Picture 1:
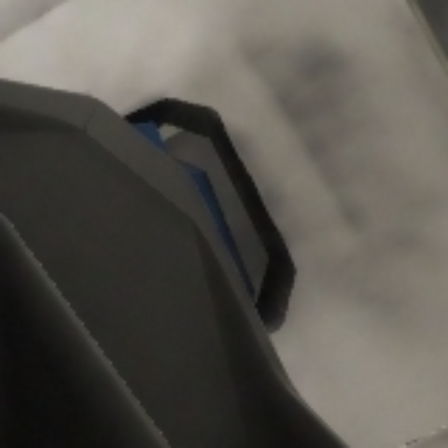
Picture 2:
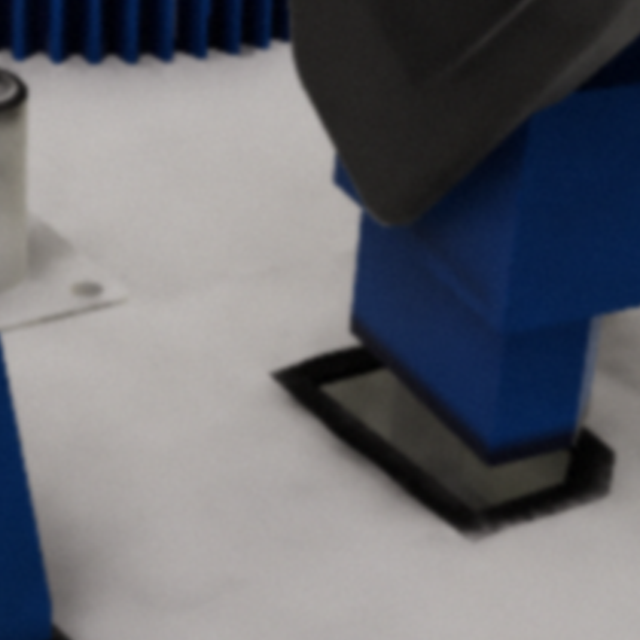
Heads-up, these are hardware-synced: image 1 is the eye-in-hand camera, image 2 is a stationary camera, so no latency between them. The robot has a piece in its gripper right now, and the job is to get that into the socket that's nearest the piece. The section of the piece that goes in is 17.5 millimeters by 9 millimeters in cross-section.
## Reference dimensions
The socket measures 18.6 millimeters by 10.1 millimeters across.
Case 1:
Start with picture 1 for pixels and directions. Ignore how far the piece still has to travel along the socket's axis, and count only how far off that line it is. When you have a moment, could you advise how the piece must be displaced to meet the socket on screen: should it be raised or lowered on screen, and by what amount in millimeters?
Raised, 2.2 mm

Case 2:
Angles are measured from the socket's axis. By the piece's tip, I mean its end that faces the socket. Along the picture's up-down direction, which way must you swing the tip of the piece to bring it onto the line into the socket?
Downward

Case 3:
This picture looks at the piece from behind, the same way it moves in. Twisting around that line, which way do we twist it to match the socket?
Counterclockwise.

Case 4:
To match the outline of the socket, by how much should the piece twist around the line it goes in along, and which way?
Anticlockwise, 4.9°.
